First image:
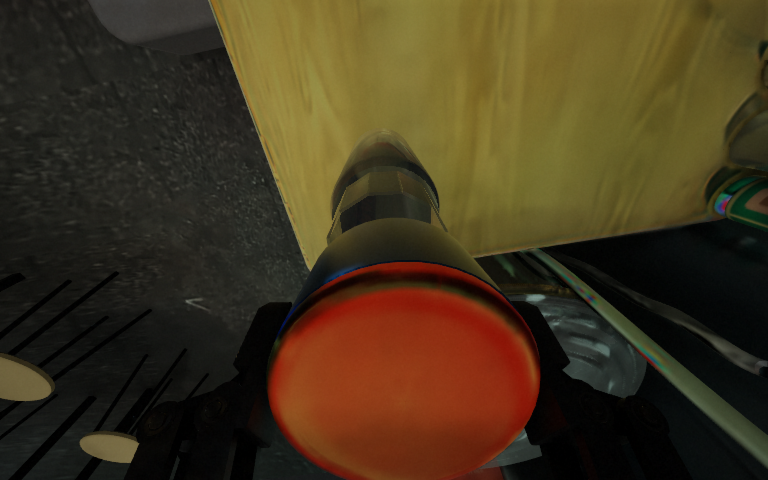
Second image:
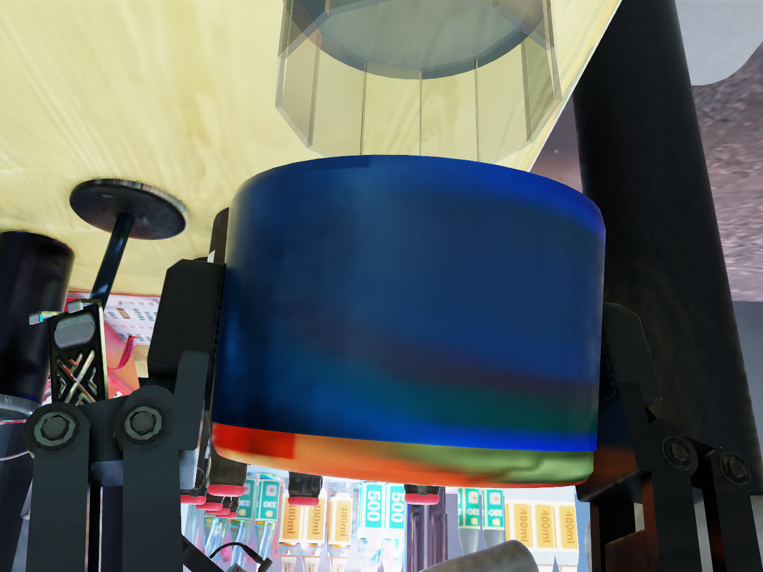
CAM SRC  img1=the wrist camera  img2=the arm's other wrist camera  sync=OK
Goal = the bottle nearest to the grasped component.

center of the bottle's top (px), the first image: [387, 248]
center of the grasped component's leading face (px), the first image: [394, 299]
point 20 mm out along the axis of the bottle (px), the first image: [389, 275]
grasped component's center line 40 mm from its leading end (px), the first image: [404, 397]
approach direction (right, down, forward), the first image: [-0.03, -0.50, 0.87]
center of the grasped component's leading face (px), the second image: [414, 223]
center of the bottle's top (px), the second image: [416, 104]
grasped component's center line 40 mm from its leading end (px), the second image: [399, 458]
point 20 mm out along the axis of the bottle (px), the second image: [415, 191]
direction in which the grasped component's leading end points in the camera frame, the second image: [0.07, -0.98, 0.18]
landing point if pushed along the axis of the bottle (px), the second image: [416, 88]
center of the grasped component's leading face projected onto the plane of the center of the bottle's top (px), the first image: [390, 256]

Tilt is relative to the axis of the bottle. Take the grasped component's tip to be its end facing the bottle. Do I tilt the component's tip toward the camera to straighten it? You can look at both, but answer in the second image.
No.

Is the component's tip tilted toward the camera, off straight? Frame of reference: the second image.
Yes.

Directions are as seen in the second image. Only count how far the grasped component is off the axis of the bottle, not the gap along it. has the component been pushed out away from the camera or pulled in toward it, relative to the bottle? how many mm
pulled in toward the camera, 4.6 mm

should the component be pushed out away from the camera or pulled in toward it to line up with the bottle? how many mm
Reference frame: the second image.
pushed out away from the camera, 4.6 mm

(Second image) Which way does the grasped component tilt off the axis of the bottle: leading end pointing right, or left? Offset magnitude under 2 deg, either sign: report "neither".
right

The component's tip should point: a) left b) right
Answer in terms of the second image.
a
